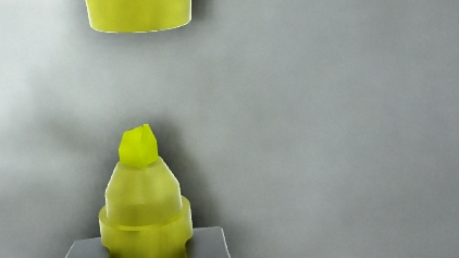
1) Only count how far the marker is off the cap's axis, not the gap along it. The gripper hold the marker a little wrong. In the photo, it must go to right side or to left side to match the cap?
Right side
